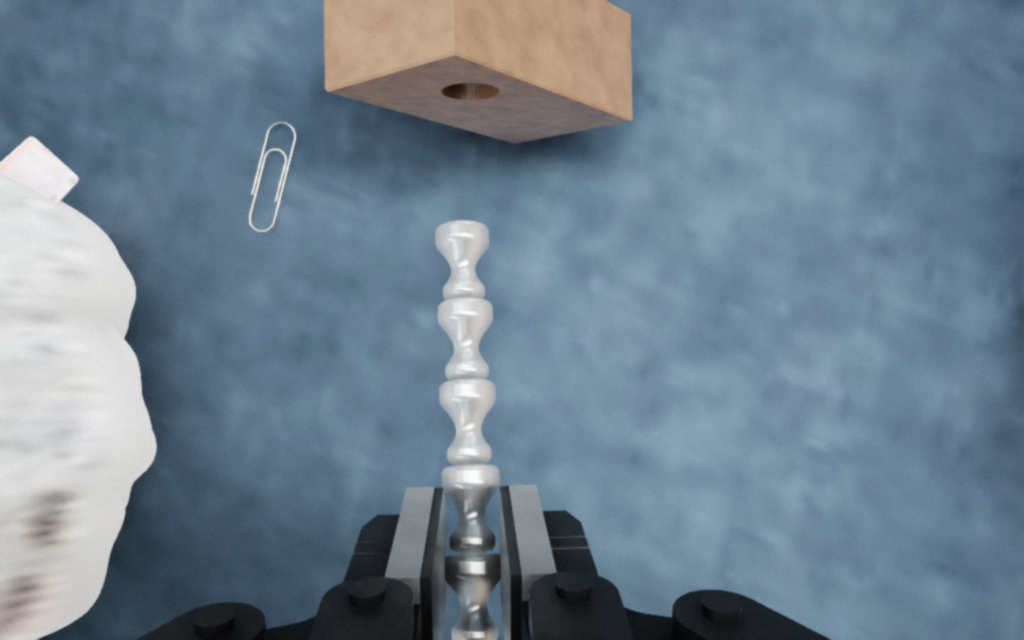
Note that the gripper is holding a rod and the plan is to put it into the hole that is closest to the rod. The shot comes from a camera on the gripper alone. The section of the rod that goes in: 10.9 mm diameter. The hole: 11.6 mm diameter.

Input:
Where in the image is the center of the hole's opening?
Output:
(470, 91)
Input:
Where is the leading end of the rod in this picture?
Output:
(461, 227)
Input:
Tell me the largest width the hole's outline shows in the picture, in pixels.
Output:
59 px
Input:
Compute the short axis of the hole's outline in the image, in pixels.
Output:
17 px
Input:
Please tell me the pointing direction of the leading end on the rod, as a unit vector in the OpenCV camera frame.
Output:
[-0.04, -0.97, 0.25]
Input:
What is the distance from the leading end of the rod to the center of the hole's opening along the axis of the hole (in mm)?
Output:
26.6 mm
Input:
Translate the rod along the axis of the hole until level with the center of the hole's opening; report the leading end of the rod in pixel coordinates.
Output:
(460, 98)
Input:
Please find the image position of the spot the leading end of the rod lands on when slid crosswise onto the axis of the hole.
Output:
(472, 224)
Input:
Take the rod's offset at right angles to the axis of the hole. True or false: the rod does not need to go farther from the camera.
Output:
True
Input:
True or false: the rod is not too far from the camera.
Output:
False
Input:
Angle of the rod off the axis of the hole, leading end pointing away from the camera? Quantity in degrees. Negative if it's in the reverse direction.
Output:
13.7
